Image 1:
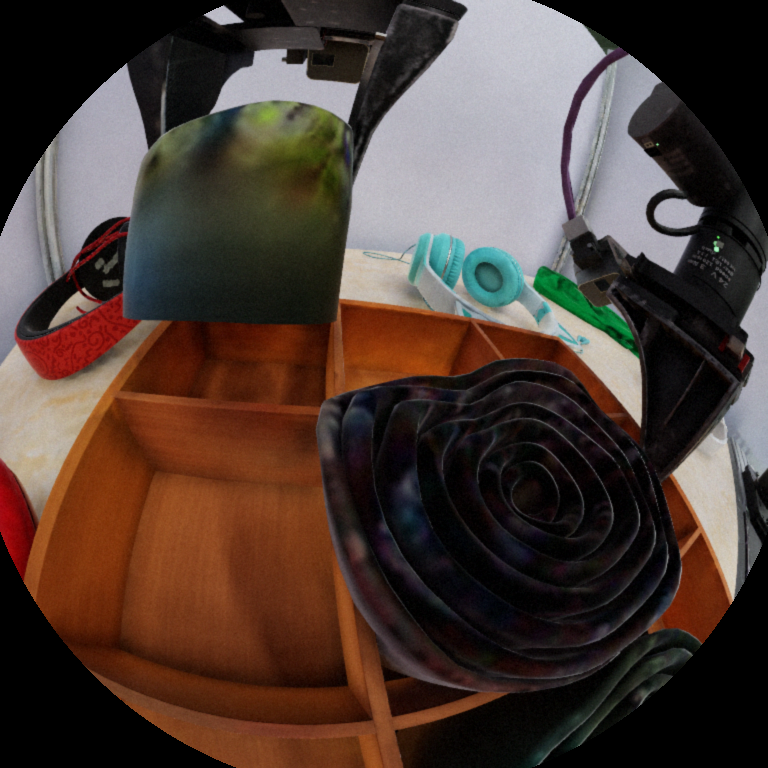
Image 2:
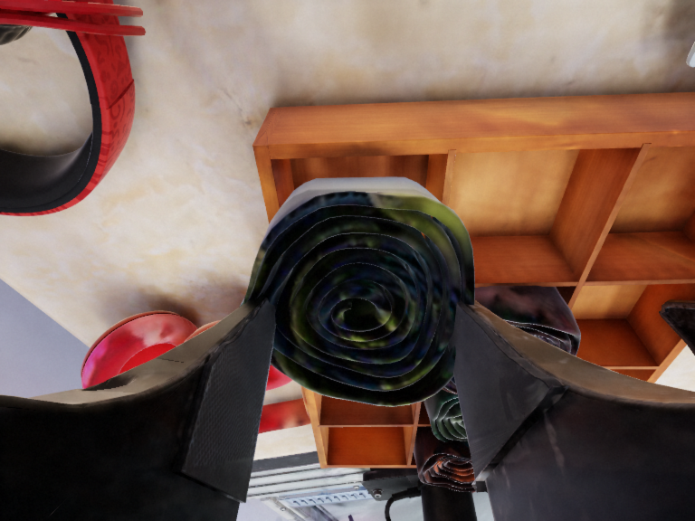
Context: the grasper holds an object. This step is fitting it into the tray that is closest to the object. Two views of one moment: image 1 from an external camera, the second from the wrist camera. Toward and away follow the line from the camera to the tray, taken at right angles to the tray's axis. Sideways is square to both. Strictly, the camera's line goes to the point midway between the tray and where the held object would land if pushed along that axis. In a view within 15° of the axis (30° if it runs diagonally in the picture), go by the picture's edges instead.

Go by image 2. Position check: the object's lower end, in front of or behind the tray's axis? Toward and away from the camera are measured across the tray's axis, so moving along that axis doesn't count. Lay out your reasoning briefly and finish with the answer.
Image 2: leading end at (360, 255), tray at (360, 229)
Image 1: leading end at (235, 310), tray at (242, 334)
Let g be the gap along the axis, d the offset away from image 2's camera, and s the offset to the right in image 2
s ≈ -0.3 mm
In image 2 it looks 13.1 mm out along the axis: 0.59 g + 0.81 d = 13.1
In image 1 it looks 9.6 mm out along the axis: 0.87 g - 0.47 d - 0.16 s = 9.6
Solving: g = 14.1 mm, d = 5.9 mm
=> Behind

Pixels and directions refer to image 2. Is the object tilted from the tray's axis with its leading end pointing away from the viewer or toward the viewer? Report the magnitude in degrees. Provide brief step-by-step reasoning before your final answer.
Leading end at (360, 255)
50 mm back along its center line: (358, 299)
If it were straight, that would be at (360, 334)
The difference has a component of 29.4 px toward the viewer
At about 1.69 px/mm, that's 29.4 / 1.69 = 17.4 mm
Its back end leans asin(17.4 / 50) = 20° that way, so its leading end points away from the viewer
=> 20° away

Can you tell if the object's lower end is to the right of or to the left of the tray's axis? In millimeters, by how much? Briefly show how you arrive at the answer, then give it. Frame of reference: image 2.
Leading end at (360, 255), tray at (360, 229)
Gap along the axis ≈ 14.2 mm
Pushed straight in, it lands at (359, 238)
Its miss has a component of 0.6 px to the left
Scale that way ≈ 1.91 px/mm
Offset = 0.6 / 1.91 = 0.3 mm
=> 0.3 mm left

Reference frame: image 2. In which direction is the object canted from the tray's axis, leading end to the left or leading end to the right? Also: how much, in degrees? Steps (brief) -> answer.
Leading end at (360, 255)
50 mm back along its center line: (358, 299)
If it were straight, that would be at (360, 334)
The difference has a component of 1.7 px to the left
At about 2.55 px/mm, that's 1.7 / 2.55 = 0.7 mm
Its back end leans asin(0.7 / 50) = 1° that way, so its leading end points to the right
=> 1° right
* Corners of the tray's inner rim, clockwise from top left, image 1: (196, 295), (334, 302), (336, 408), (118, 391)
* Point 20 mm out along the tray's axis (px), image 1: (239, 290)
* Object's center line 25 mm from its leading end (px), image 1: (240, 245)
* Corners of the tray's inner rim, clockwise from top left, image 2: (269, 159), (448, 153), (431, 284), (293, 287)
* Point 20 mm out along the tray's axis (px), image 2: (360, 253)
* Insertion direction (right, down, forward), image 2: [0.02, -0.65, 0.76]
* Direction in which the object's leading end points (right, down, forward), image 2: [0.04, -0.34, 0.94]
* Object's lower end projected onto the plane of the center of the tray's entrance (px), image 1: (237, 341)

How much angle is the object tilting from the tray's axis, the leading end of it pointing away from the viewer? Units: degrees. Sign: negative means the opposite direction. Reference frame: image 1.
-20

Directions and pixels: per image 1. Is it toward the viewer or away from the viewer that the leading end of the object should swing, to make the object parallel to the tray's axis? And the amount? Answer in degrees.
20° away

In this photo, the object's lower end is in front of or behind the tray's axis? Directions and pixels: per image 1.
In front

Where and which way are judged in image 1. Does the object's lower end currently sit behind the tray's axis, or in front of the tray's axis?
In front
